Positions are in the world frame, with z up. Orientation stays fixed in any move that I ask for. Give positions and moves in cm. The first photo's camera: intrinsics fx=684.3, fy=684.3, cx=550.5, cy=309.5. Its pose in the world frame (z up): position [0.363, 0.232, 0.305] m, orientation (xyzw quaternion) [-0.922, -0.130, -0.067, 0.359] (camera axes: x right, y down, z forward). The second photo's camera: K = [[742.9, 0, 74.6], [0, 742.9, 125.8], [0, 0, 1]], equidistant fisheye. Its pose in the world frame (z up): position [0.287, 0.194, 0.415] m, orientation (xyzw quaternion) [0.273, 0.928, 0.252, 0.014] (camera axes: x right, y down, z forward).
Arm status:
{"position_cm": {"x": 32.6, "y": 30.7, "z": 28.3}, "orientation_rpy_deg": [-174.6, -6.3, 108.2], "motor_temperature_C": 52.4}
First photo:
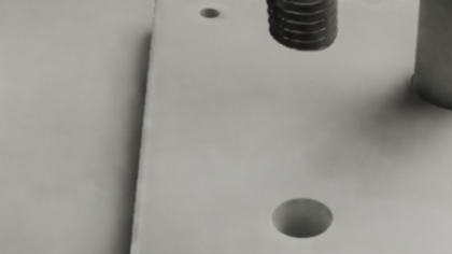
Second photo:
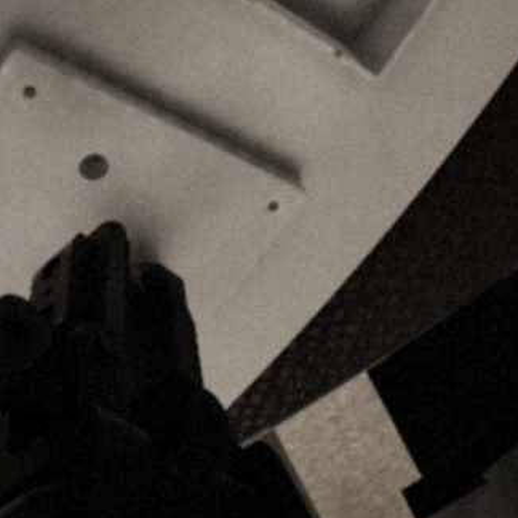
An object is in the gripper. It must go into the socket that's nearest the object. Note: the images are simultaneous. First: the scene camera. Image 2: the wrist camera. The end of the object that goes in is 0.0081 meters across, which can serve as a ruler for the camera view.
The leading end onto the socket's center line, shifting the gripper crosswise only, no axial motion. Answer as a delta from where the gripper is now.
{"x": -0.1, "y": -0.2, "z": 0.0}
